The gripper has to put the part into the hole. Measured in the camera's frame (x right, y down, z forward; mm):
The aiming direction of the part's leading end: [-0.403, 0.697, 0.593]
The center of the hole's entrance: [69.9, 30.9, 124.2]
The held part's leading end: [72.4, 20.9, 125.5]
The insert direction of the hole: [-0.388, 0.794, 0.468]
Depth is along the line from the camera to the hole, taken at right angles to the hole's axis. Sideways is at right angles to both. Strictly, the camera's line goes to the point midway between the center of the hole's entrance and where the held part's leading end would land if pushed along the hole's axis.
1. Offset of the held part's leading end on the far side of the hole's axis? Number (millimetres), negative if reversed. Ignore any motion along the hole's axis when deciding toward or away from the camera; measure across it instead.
3.7
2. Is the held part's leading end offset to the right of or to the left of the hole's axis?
Left
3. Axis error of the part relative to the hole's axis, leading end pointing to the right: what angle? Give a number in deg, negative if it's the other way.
-7.4
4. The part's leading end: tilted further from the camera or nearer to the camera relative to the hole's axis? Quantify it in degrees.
5.3 degrees further
